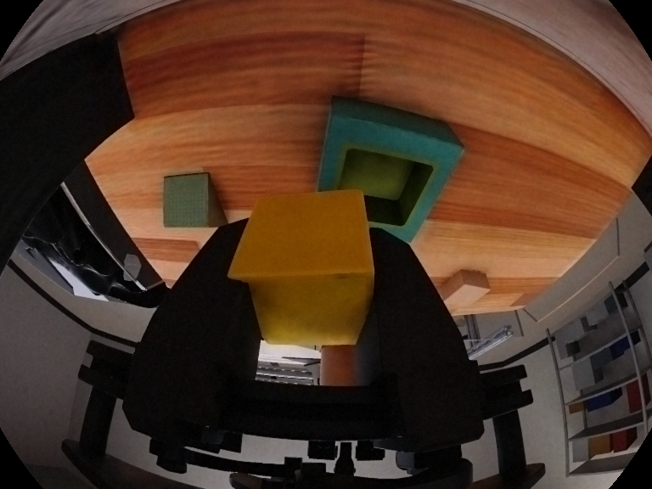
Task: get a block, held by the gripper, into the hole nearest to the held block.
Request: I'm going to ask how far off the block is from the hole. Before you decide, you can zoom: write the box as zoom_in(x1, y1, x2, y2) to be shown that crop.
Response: zoom_in(130, 20, 500, 390)
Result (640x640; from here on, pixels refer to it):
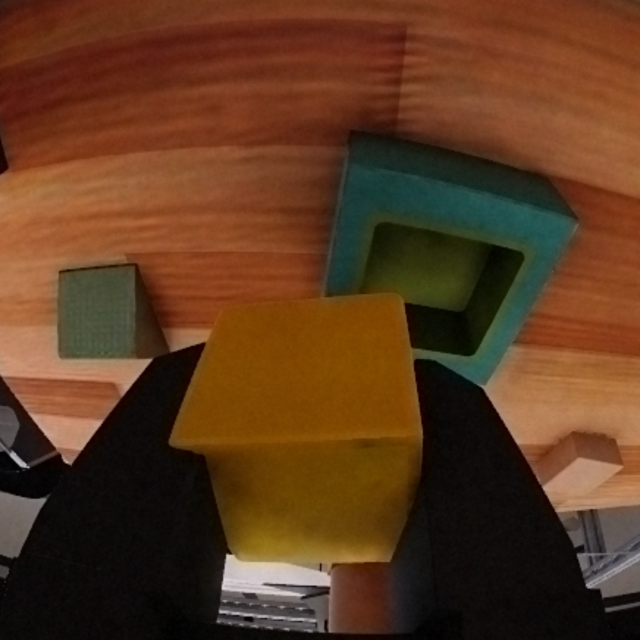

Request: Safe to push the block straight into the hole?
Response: Not yet. Tilt the block's tail end 8 degrees to the far side, pivoting on its leading end. Turn it 16 degrees clockwise, as seen from its tail end. Move the block 22.7 mm right and 8.2 mm to the far side. Then guide it straight in.

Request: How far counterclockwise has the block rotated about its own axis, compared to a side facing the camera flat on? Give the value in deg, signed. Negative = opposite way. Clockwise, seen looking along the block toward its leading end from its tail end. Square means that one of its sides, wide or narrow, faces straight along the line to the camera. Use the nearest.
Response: 12

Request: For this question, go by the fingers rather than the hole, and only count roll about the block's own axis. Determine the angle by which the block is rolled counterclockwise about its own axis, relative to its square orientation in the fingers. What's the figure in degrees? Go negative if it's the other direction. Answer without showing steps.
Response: 11
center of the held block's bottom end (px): [320, 369]
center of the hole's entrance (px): [432, 297]
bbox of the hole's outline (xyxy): [348, 220, 527, 357]
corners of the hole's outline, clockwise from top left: [376, 220], [527, 253], [473, 357], [348, 338]
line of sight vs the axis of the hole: 40 degrees
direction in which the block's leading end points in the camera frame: [0.03, -0.68, 0.73]
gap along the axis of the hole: 27.7 mm
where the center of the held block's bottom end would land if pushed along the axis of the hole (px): [329, 273]
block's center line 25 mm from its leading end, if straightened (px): [309, 504]
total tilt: 9 degrees
